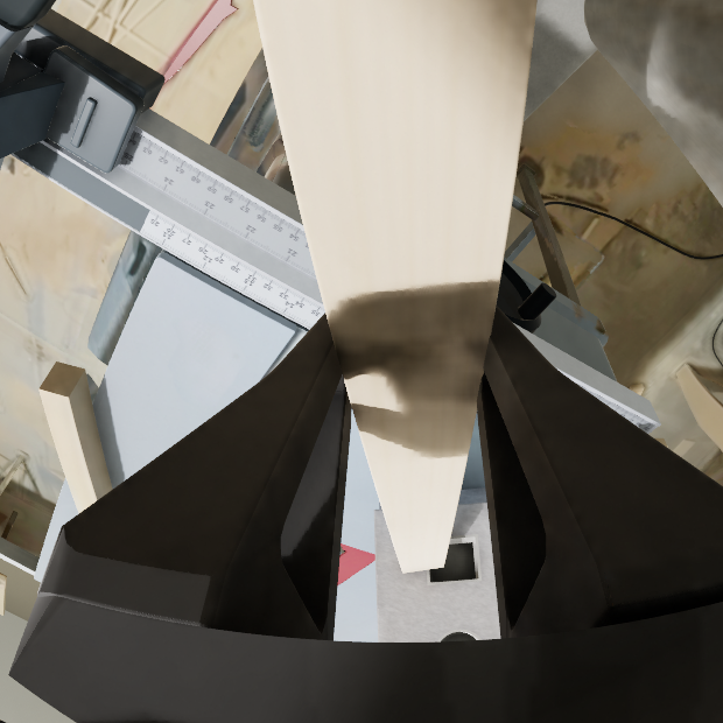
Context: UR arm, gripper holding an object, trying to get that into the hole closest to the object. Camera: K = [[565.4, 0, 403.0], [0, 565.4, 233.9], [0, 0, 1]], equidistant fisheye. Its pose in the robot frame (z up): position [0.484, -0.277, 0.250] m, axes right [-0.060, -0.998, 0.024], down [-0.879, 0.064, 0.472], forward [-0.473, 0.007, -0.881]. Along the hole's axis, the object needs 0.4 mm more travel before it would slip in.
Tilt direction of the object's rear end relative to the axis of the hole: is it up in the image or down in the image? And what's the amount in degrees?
1° up

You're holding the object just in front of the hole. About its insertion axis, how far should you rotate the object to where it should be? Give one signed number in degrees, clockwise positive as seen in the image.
+6°

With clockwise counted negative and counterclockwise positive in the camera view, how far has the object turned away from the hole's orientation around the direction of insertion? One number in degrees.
+6°
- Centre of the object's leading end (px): [420, 552]
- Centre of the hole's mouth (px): [453, 559]
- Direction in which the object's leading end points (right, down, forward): [0.04, 0.66, 0.75]

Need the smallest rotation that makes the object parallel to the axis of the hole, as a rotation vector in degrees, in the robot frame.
[0, -1, 1]

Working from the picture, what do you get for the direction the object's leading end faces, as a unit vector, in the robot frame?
[-0.94, 0.01, -0.35]
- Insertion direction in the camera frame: [0.05, 0.65, 0.76]

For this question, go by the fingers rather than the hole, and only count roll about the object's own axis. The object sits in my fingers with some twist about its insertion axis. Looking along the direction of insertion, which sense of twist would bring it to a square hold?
Clockwise

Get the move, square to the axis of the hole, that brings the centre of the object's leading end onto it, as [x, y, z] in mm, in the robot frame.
[-2.2, -19.9, 5.7]
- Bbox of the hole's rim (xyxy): [427, 536, 478, 582]
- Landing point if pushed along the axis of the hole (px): [420, 552]

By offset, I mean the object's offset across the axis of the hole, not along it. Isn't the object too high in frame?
Yes
